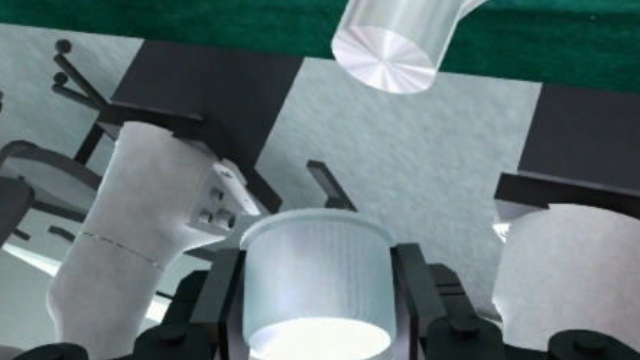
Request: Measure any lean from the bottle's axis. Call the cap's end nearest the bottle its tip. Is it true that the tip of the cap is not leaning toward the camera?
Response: Yes
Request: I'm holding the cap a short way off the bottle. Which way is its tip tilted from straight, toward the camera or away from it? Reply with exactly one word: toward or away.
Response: away
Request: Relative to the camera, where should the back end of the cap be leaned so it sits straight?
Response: Away from the camera
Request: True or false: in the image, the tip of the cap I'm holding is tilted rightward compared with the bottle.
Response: False
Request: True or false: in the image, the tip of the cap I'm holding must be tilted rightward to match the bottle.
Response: True
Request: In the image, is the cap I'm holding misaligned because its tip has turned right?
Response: No
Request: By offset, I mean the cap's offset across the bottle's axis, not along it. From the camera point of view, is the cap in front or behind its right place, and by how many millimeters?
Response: Behind, 6.9 mm
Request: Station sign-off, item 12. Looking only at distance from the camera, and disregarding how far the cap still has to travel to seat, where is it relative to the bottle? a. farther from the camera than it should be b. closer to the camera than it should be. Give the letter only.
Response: a
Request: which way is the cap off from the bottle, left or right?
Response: right
